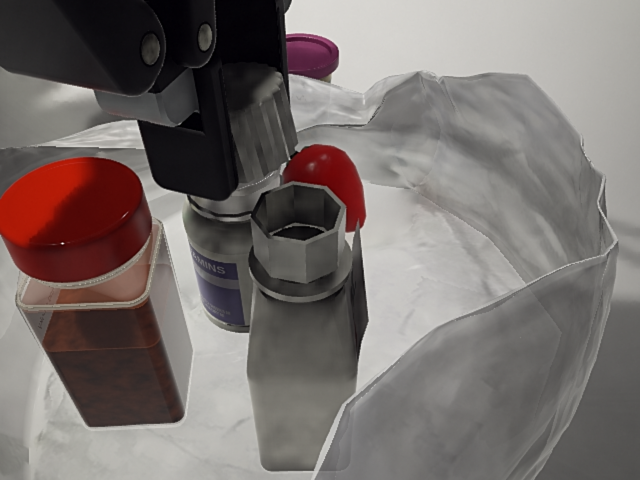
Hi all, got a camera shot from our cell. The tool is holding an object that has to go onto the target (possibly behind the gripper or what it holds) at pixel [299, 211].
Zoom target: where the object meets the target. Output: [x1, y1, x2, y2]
[60, 20, 370, 330]
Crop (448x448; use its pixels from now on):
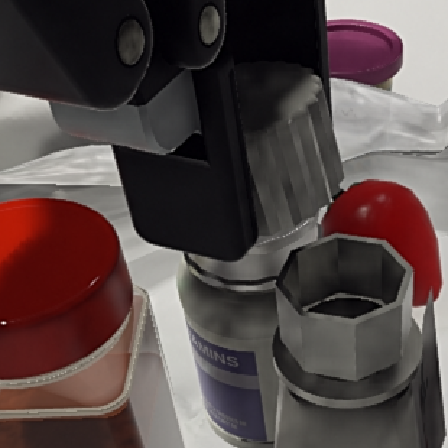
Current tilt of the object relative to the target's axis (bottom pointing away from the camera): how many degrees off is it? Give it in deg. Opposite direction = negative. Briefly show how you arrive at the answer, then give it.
If it were straight, the object would be seen about 55° from end-on
It's seen about 61° from end-on
Its top leans 61 - 55 = 6° away from the camera, so its bottom points toward the camera
So: -6
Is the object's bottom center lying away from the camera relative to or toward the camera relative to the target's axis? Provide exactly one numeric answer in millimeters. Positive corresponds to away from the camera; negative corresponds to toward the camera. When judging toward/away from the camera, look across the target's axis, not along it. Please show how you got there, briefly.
Bottom at (259, 190), target at (345, 276)
Gap along the axis ≈ 16.6 mm
Pushed straight on, it lands at (266, 258)
Its miss has a component of 23.7 px away from the camera
Scale that way ≈ 3.26 px/mm
Offset = 23.7 / 3.26 = 7.3 mm
So: +7.3
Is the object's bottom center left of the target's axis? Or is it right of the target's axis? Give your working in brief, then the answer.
Bottom at (259, 190), target at (345, 276)
Gap along the axis ≈ 16.6 mm
Pushed straight on, it lands at (266, 258)
Its miss has a component of 77.0 px left
Scale that way ≈ 5.0 px/mm
Offset = 77.0 / 5.0 = 15.4 mm
So: left
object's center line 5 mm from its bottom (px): (251, 167)
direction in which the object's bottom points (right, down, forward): [0.18, 0.75, 0.63]
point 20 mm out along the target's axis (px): (342, 193)
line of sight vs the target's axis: 49 degrees
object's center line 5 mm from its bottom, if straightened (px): (256, 168)
